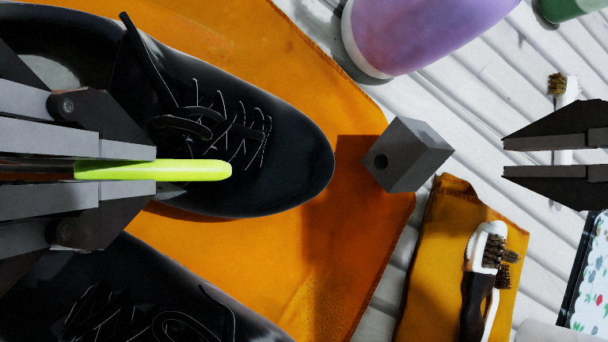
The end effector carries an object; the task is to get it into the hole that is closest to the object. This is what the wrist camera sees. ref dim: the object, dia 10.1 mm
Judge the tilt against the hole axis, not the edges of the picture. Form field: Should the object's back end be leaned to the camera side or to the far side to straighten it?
The back end should be leaned 13.9° to the camera side.
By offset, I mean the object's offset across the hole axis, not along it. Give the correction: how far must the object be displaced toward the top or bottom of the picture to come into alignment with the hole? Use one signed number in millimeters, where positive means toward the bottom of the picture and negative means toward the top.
-7.5 mm
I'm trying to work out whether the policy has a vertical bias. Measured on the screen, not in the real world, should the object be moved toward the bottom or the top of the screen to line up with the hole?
Top
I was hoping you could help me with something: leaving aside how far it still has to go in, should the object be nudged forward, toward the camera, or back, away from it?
back
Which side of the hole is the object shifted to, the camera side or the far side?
The camera side, 3.4 mm.
